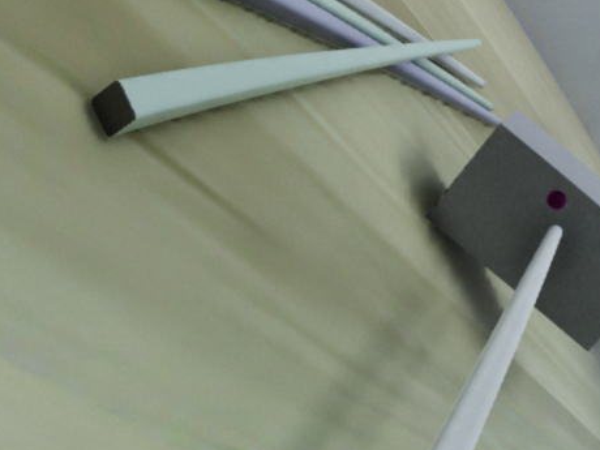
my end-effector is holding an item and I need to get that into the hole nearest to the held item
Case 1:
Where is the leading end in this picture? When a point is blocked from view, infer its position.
[555, 231]

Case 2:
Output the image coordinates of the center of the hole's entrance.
[556, 200]

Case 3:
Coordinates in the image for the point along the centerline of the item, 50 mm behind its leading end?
[528, 290]

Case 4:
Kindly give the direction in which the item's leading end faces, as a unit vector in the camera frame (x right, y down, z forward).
[0.27, -0.41, 0.87]

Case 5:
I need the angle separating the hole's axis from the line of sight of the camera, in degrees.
15°

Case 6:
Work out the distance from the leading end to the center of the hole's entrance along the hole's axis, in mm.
6.1 mm

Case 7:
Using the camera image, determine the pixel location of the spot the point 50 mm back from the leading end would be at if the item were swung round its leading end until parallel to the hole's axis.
[531, 291]

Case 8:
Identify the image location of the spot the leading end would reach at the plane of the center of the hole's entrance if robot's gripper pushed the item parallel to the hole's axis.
[557, 225]

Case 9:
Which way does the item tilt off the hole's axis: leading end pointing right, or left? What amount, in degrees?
right, 1°

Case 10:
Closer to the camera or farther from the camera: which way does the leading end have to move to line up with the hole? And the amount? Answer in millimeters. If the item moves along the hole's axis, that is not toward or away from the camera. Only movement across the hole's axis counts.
closer, 6.9 mm
